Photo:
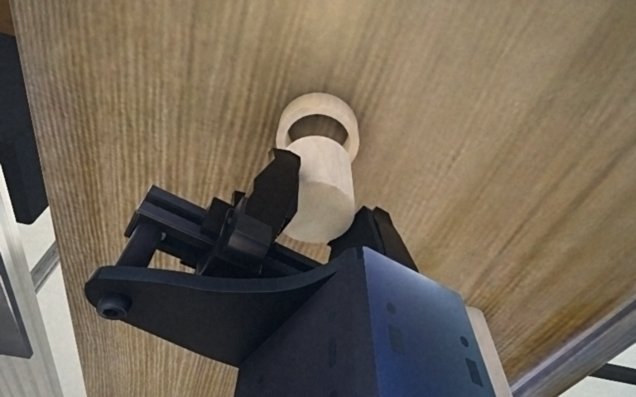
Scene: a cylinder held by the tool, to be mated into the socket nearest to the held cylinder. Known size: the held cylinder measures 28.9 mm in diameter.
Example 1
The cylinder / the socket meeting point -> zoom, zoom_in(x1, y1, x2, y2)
zoom_in(190, 50, 440, 300)
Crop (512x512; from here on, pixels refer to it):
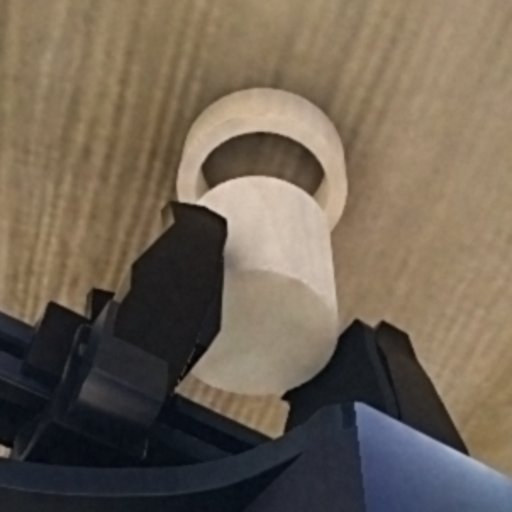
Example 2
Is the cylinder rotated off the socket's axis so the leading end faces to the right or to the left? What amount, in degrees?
Left, 1°
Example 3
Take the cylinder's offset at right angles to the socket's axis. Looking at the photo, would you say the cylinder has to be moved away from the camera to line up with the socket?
Yes
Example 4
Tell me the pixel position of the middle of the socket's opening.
[261, 193]
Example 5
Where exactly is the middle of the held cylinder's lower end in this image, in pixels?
[257, 239]
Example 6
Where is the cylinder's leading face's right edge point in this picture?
[329, 243]
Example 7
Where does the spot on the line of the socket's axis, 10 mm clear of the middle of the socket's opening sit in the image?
[260, 215]
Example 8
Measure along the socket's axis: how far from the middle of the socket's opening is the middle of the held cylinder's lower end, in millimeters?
33.6 mm
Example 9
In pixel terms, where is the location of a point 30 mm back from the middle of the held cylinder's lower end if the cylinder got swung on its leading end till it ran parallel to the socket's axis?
[251, 337]
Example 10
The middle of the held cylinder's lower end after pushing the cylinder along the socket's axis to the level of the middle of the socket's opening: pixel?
[262, 159]
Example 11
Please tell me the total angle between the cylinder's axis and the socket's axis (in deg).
1°
